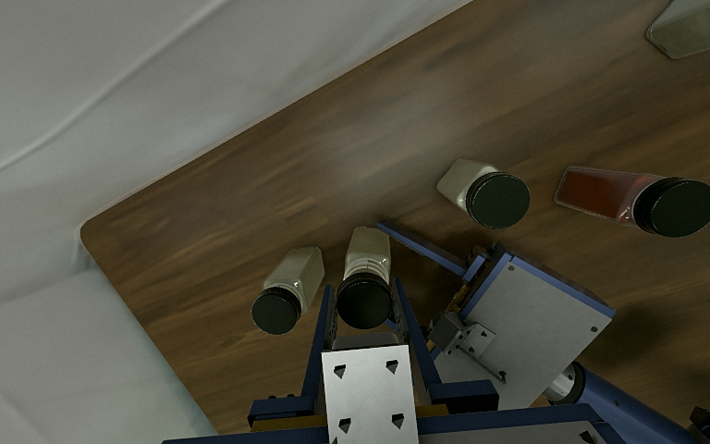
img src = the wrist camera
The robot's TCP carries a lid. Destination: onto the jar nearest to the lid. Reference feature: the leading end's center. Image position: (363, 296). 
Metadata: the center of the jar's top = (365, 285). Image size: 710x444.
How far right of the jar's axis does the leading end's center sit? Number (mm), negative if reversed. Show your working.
Leading end at (363, 296), jar at (365, 285)
Gap along the axis ≈ 17.5 mm
Pushed straight on, it lands at (365, 285)
Its miss has a component of 0.2 px left
Scale that way ≈ 1.22 px/mm
Offset = 0.2 / 1.22 = 0.2 mm
=> -0.2
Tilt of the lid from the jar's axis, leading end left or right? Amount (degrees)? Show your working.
Leading end at (363, 296)
10 mm back along its center line: (364, 304)
If it were straight, that would be at (362, 304)
The difference has a component of 1.7 px right
At about 1.39 px/mm, that's 1.7 / 1.39 = 1.2 mm
Its back end leans asin(1.2 / 10) = 7° that way, so its leading end points left
=> Left, 7°
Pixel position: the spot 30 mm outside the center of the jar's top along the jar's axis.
(362, 307)
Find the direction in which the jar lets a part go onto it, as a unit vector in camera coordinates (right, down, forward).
[0.10, -0.28, 0.96]
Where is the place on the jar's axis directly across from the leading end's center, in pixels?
(363, 297)
